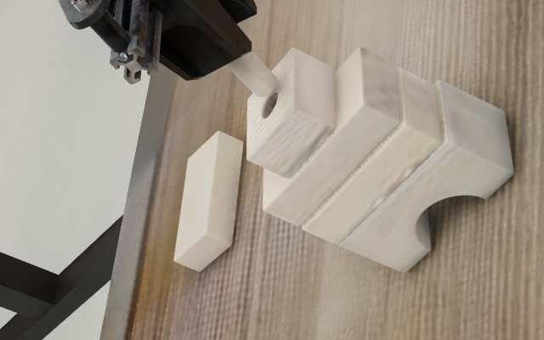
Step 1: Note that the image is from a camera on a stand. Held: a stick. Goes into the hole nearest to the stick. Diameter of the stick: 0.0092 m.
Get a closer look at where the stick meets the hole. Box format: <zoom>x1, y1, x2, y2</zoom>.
<zoom>210, 50, 310, 150</zoom>
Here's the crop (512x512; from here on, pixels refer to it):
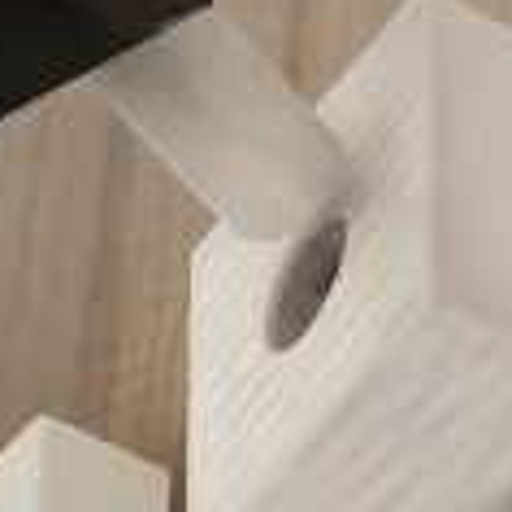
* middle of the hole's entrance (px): (302, 280)
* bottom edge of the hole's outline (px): (270, 348)
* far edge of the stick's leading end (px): (255, 166)
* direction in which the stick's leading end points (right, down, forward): [0.58, 0.56, 0.59]
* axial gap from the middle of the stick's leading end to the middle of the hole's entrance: 3.5 mm
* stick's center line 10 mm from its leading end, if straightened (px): (158, 125)
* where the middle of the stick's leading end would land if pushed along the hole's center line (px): (334, 209)
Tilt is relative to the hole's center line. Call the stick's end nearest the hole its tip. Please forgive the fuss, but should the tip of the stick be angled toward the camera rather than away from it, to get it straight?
Yes
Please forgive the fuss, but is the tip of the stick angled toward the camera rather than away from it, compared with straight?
No
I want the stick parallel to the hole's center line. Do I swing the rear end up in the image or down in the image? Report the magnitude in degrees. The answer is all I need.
down, 16.5 degrees
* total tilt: 21.9 degrees
